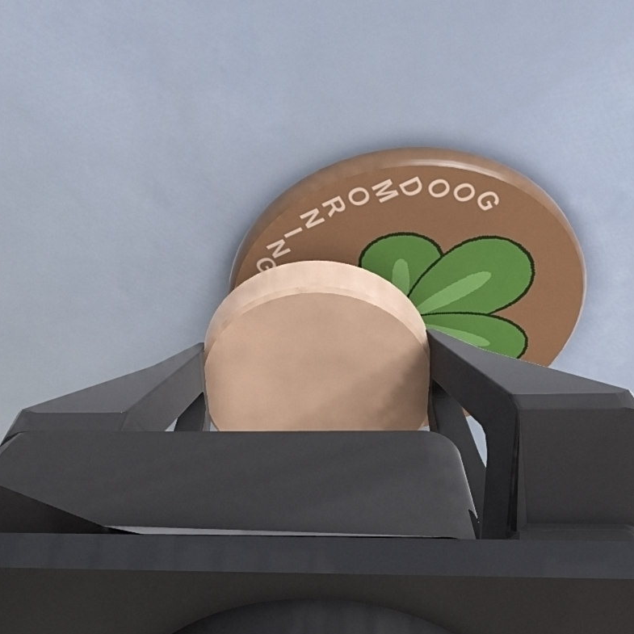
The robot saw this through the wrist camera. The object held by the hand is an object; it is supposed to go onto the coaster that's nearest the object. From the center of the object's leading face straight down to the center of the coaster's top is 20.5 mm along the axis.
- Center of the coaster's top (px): [403, 313]
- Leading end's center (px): [315, 354]
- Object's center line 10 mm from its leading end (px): [316, 379]
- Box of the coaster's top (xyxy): [230, 162, 585, 430]
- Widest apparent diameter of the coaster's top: 359 px
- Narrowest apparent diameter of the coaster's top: 265 px
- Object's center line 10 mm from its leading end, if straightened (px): [317, 383]
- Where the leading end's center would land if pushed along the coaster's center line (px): [313, 302]

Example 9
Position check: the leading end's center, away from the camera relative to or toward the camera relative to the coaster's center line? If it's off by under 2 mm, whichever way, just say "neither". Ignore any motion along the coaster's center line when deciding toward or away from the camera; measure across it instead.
Toward

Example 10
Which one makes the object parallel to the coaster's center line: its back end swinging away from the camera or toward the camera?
Away

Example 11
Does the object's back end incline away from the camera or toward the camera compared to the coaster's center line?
Toward
